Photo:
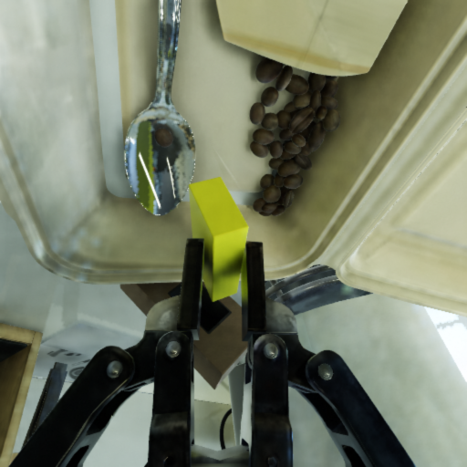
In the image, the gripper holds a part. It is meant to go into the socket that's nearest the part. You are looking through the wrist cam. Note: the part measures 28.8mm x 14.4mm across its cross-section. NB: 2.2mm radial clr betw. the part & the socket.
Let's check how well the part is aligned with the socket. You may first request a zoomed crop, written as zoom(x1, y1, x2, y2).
zoom(140, 140, 370, 370)
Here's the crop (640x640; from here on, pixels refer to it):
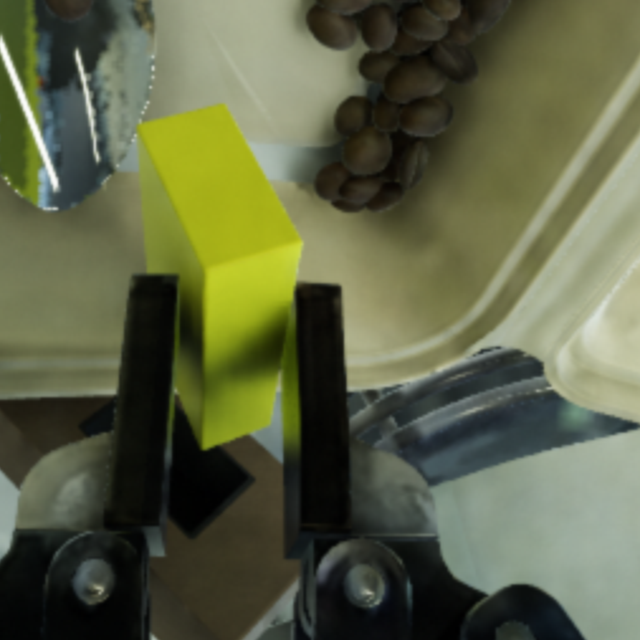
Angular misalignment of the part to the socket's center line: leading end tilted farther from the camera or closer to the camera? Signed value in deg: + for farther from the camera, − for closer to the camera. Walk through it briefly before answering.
If it were straight, the part would be seen about 34° from end-on
It's seen about 28° from end-on
Its tail end leans 34 - 28 = 6° closer to the camera, so its leading end points farther from the camera
=> 6
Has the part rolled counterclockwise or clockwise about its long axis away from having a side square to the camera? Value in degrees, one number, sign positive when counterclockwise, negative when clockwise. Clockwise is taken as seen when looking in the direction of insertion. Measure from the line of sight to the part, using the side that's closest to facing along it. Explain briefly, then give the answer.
Across its leading end, its midline runs from (174, 387) to (242, 364)
Square to the camera, that would run from (172, 374) to (245, 376)
So it's rolled about 23° counterclockwise
=> 23
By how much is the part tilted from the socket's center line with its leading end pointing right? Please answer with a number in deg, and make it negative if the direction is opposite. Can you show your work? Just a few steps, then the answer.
Leading end at (209, 375)
50 mm back along its center line: (215, 217)
If it were straight, that would be at (257, 196)
The difference has a component of 36.0 px left
At about 6.63 px/mm, that's 36.0 / 6.63 = 5.4 mm
Its tail end leans asin(5.4 / 50) = 6° that way, so its leading end points right
=> 6
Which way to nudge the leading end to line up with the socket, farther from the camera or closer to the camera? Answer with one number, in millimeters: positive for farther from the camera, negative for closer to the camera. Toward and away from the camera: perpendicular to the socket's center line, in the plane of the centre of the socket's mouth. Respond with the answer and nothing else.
-2.6
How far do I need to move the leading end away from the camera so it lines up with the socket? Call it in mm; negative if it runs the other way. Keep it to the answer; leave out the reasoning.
-2.6
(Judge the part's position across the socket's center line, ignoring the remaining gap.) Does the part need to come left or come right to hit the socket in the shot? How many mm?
Left, 4.6 mm
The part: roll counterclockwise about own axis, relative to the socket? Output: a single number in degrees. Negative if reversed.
-24
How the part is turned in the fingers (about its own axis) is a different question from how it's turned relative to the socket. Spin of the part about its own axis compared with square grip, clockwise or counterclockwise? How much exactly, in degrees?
23° counterclockwise
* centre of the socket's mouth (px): (166, 453)
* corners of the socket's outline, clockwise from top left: (83, 428), (146, 381), (249, 477), (189, 534)
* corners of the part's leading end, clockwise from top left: (150, 328), (216, 307), (271, 426), (201, 452)
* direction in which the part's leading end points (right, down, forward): [-0.07, 0.58, 0.81]
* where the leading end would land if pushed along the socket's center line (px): (189, 447)
